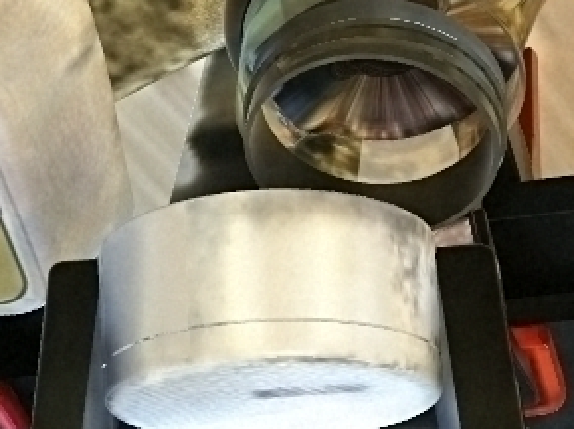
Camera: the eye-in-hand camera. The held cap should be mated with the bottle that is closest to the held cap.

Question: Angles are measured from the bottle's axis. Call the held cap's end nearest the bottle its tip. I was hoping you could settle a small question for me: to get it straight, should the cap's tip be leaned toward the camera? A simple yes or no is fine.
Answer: No
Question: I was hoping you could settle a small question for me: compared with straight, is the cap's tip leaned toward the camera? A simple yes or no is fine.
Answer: Yes
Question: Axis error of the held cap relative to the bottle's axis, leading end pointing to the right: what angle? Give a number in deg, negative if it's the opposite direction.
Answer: -11
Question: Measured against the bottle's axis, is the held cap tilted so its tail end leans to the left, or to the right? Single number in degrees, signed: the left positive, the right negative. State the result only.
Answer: -11
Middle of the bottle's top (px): (369, 153)
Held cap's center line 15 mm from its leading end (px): (270, 372)
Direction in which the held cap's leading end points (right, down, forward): [-0.01, -0.93, 0.37]
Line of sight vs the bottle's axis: 43 deg
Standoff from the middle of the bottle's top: 19.2 mm
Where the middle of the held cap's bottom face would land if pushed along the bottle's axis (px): (283, 147)
